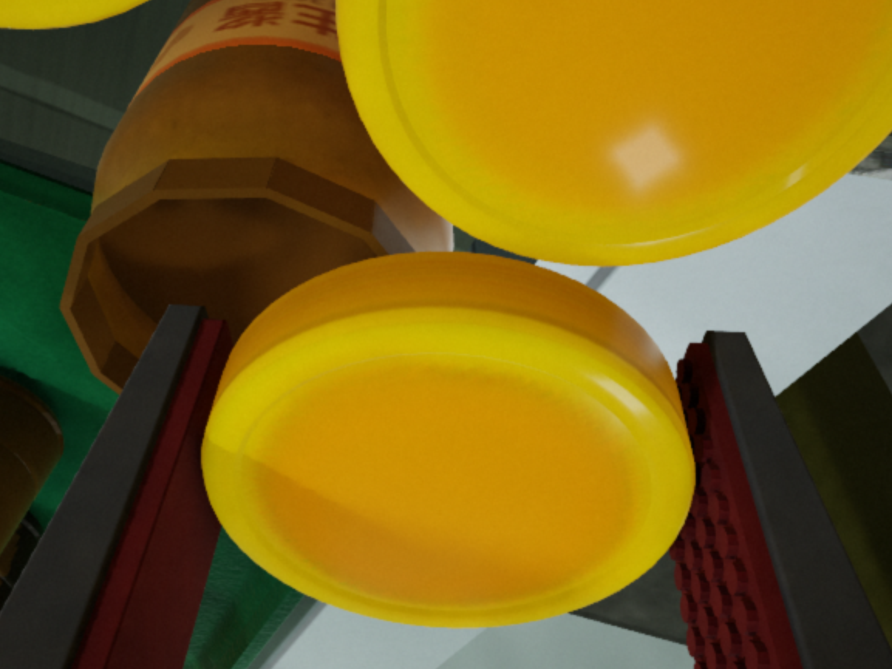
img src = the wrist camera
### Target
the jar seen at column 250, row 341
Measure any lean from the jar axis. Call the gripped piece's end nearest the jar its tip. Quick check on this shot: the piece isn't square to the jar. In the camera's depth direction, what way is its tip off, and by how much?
Away from the camera, 3°

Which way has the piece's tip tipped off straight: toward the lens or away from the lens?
Away from the lens, by 3°.

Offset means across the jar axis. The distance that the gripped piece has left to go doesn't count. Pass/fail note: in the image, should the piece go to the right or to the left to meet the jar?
To the left

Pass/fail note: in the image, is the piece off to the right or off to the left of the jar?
Off to the right

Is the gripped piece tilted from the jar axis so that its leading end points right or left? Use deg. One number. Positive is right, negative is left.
2

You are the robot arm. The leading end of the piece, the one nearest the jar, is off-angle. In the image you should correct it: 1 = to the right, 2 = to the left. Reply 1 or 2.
2
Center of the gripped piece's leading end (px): [444, 438]
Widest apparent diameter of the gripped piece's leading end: 461 px
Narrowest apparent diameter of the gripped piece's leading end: 312 px
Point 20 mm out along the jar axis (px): [218, 457]
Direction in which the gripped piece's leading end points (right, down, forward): [0.07, -0.63, 0.77]

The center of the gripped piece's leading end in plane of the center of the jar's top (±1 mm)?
No
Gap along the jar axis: 13 mm
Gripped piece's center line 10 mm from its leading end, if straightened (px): [444, 504]
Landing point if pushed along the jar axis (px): [445, 364]
